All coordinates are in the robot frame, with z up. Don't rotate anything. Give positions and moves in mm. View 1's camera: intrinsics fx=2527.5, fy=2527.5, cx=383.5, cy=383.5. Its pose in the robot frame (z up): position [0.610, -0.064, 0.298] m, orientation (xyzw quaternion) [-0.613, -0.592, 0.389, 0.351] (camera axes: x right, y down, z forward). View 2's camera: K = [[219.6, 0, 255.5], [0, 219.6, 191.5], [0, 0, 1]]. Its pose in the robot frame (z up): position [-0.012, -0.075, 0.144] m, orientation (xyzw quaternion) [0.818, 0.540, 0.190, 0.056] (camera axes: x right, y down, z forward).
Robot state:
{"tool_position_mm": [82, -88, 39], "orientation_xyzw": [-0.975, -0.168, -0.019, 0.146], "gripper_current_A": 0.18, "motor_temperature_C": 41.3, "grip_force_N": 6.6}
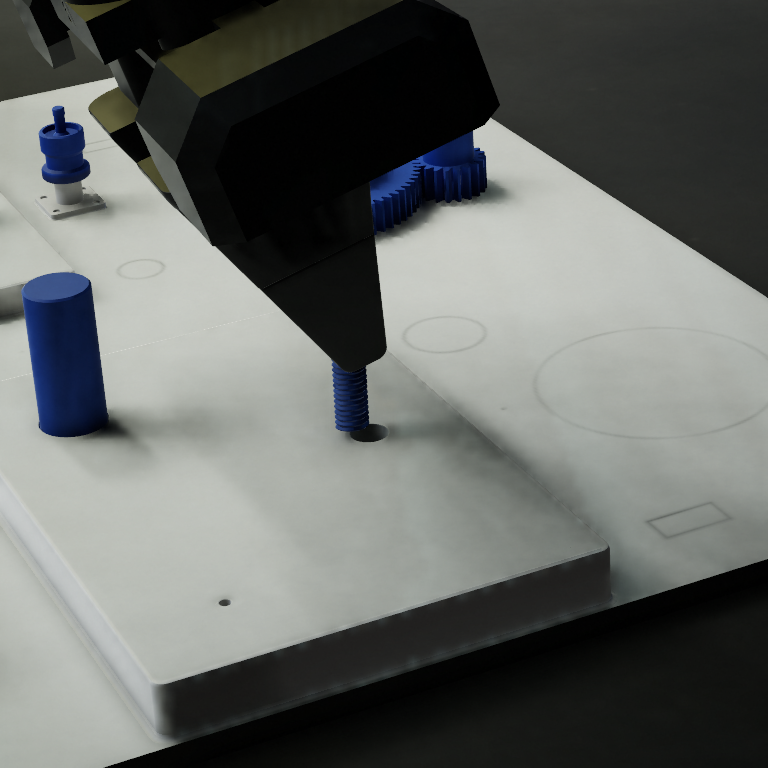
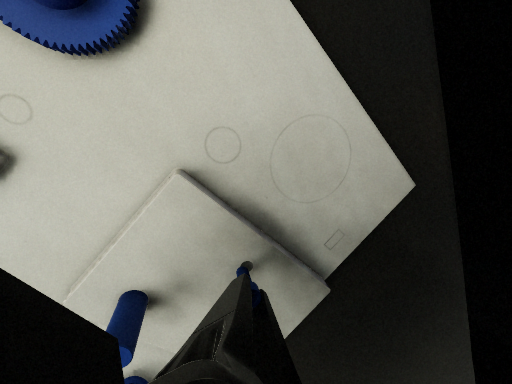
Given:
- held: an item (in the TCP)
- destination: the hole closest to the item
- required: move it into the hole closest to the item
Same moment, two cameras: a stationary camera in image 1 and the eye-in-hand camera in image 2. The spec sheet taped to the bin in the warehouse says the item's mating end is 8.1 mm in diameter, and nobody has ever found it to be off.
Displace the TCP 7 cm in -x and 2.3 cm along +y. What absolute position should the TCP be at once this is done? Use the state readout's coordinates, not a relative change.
[12, -65, 39]

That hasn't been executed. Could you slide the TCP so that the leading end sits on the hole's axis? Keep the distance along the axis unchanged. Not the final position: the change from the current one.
[0, 4, 0]
